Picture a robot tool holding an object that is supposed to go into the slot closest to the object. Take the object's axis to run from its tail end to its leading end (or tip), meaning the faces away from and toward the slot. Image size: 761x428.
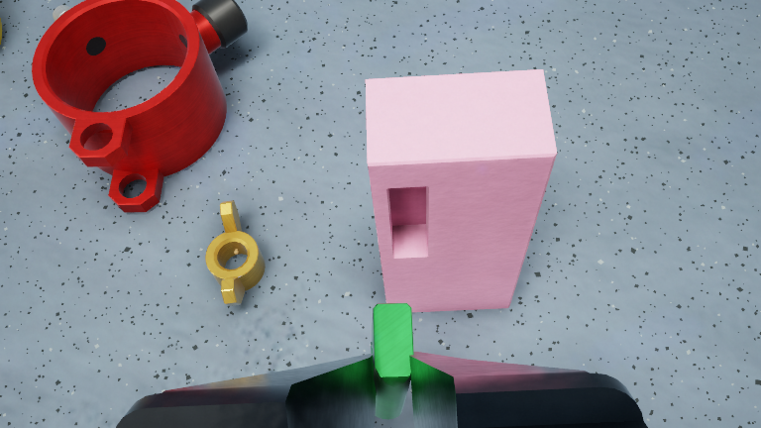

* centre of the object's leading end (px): [388, 330]
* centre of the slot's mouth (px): [409, 226]
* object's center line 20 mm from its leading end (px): [391, 401]
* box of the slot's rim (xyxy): [386, 186, 429, 258]
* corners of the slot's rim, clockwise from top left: [386, 188], [429, 186], [428, 256], [393, 258]
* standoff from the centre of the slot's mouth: 34.6 mm
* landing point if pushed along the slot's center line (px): [385, 223]
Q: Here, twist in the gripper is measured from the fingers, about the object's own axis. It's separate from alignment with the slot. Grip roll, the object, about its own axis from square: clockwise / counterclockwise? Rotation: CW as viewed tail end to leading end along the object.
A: clockwise
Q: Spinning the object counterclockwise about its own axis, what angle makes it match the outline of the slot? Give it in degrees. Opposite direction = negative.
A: 5
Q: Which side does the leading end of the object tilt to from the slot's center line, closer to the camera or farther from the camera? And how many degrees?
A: 0°
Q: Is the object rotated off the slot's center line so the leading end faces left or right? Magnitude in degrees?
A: 0°
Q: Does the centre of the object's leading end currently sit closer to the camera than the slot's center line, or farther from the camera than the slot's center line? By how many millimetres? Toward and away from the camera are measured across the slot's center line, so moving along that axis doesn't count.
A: closer, 2.8 mm
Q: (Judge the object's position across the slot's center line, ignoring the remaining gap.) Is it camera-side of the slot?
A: Yes.
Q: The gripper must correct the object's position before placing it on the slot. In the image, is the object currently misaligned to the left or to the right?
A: To the left
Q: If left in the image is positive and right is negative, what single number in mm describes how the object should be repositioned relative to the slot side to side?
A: -7.5 mm
